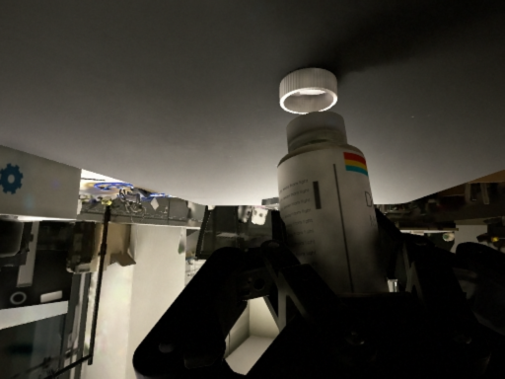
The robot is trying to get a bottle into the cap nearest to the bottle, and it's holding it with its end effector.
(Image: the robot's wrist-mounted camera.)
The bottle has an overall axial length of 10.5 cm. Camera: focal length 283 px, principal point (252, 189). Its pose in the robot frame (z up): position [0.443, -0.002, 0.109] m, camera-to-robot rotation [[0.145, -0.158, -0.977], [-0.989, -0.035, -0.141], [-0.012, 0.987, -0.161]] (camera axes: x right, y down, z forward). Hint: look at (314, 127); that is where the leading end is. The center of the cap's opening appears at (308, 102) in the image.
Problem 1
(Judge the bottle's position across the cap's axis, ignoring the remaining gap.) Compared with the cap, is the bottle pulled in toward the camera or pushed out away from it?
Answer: Pulled in
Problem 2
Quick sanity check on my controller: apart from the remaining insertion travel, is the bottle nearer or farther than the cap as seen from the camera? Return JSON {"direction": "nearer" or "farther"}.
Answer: {"direction": "nearer"}
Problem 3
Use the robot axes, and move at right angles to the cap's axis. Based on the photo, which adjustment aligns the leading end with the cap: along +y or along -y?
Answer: -y
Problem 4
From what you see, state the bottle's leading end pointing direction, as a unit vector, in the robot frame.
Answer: [-0.16, 0.04, -0.99]
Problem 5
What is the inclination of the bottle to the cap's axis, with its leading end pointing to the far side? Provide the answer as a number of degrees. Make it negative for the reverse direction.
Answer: +8
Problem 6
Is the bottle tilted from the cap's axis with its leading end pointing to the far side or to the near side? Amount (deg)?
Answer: 8° to the far side
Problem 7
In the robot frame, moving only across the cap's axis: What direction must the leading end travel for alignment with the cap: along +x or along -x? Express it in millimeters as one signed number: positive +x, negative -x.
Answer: -21
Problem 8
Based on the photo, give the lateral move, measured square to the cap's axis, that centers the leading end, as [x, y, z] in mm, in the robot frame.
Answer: [-21.4, -3.8, 0.0]
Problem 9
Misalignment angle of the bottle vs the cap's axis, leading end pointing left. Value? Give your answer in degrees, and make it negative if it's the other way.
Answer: +5
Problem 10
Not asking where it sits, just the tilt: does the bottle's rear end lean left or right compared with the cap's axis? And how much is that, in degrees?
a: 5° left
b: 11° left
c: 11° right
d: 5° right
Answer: d
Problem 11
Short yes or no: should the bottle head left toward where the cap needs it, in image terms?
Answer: Yes
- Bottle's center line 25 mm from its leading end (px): (319, 164)
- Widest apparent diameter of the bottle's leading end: 59 px
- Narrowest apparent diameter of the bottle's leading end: 28 px
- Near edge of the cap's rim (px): (307, 89)
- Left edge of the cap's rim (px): (283, 104)
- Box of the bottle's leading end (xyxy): [286, 110, 343, 140]
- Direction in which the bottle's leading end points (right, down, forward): [-0.05, -0.95, 0.31]
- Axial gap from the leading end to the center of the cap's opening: 27 mm
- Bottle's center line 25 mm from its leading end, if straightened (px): (315, 166)
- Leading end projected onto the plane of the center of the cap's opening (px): (313, 86)
